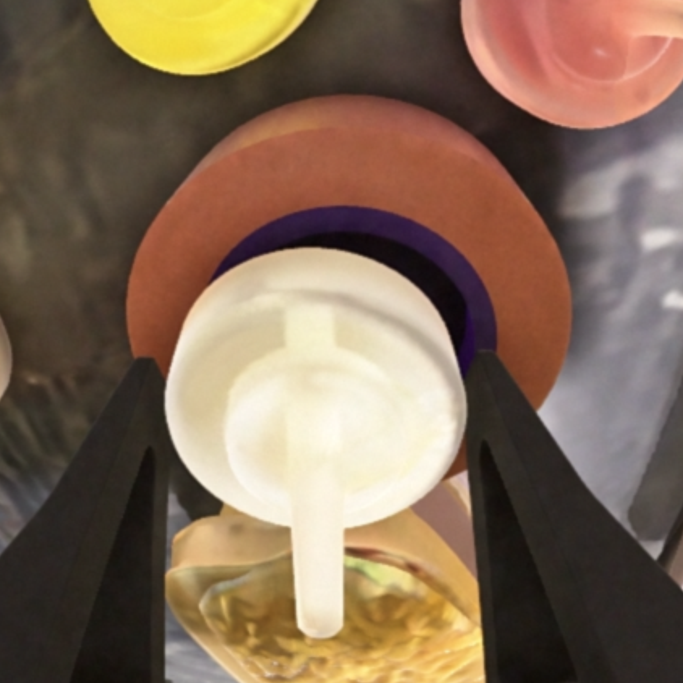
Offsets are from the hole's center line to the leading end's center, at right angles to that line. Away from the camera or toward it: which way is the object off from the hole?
toward
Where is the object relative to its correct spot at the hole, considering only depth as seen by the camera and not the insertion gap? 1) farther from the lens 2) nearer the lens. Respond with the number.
2
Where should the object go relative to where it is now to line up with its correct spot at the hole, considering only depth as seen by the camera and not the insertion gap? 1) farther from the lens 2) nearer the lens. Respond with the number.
1
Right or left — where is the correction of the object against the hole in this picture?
Right
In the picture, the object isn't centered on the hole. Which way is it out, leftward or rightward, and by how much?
Leftward, 6 mm
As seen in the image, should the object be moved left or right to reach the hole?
Right
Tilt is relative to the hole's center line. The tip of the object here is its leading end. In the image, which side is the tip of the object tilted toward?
Left
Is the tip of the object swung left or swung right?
It's swung left.
